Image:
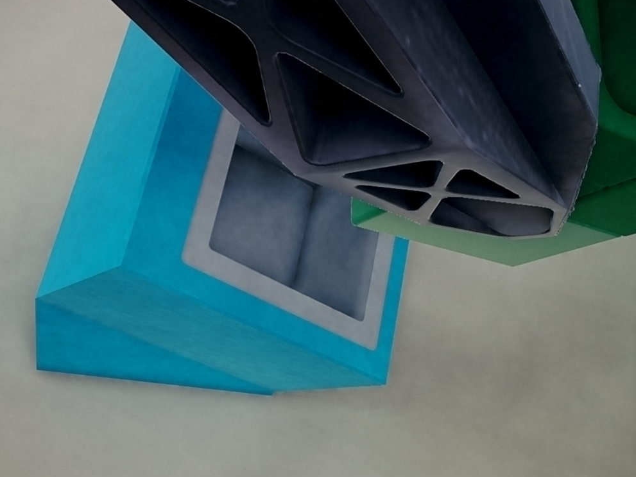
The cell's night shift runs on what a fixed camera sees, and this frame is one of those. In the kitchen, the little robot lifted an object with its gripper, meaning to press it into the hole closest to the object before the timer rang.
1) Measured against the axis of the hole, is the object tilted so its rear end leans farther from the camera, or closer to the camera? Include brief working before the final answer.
If it were straight, the object would be seen about 53° from end-on
It's seen about 48° from end-on
Its rear end leans 53 - 48 = 5° closer to the camera, so its leading end points farther from the camera
=> closer
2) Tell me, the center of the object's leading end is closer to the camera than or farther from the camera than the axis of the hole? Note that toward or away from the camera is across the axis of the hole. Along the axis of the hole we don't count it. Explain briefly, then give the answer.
Leading end at x=436, y=150, hole at x=309, y=198
Gap along the axis ≈ 33.4 mm
Pushed straight in, it lands at x=300, y=202
Its miss has a component of 10.4 px closer to the camera
Scale that way ≈ 3.88 px/mm
Offset = 10.4 / 3.88 = 2.7 mm
=> closer
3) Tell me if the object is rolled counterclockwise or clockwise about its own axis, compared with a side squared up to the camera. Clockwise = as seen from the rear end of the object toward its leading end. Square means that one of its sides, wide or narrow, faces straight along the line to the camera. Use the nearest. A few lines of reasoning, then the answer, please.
Across its leading end, its midline runs from x=436, y=59 to x=437, y=248
Square to the camera, that would run from x=390, y=58 to x=483, y=242
So it's rolled about 35° clockwise
=> clockwise
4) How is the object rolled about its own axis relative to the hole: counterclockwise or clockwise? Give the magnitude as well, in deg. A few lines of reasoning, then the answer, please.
Across its leading end, its midline runs from x=436, y=59 to x=437, y=248
Matched to the hole, that would run from x=449, y=66 to x=422, y=242
So it's rolled about 10° counterclockwise
=> counterclockwise, 10°
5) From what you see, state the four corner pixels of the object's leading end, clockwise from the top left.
x=355, y=27, x=508, y=88, x=515, y=268, x=349, y=225
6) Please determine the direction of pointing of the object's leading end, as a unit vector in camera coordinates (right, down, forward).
[-0.45, 0.22, 0.86]
